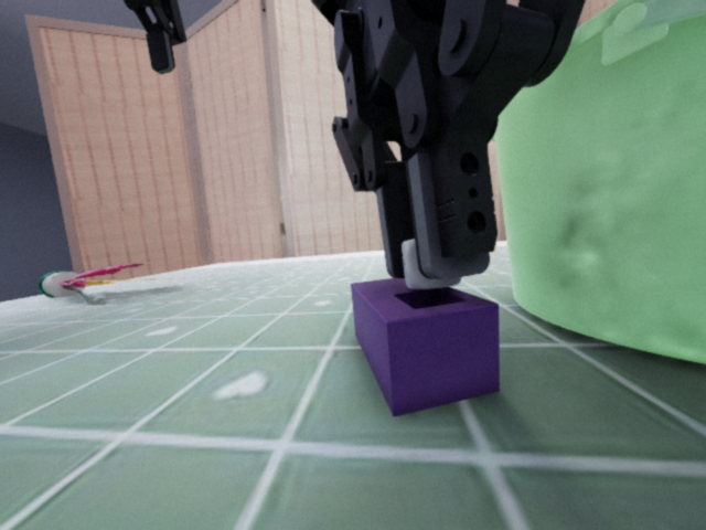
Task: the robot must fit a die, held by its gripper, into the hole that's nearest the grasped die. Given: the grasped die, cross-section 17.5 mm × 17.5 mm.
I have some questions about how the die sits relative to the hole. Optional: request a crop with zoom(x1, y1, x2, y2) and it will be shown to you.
zoom(360, 210, 510, 360)
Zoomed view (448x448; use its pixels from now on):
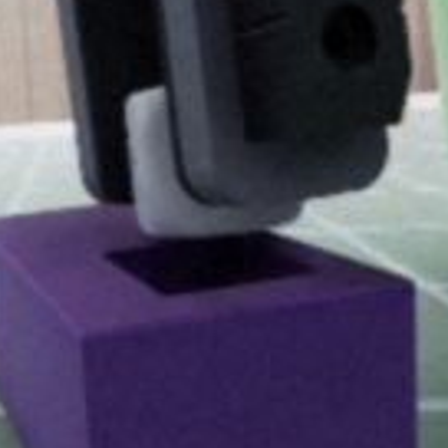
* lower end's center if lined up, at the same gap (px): (200, 241)
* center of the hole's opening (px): (201, 261)
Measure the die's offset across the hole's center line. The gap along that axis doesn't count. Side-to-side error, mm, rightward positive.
1.7 mm
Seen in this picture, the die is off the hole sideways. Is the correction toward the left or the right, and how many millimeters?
Toward the left, 1.7 mm
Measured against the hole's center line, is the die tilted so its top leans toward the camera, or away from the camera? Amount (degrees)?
away, 7°
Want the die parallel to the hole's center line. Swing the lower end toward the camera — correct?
no
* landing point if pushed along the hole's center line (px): (216, 246)
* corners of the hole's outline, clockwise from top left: (98, 253), (230, 234), (327, 271), (164, 297)
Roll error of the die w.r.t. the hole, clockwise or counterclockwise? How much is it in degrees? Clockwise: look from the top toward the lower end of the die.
clockwise, 17°
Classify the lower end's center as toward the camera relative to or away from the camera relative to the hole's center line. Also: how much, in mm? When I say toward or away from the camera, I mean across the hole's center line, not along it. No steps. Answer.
away, 6.3 mm
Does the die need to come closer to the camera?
Yes.
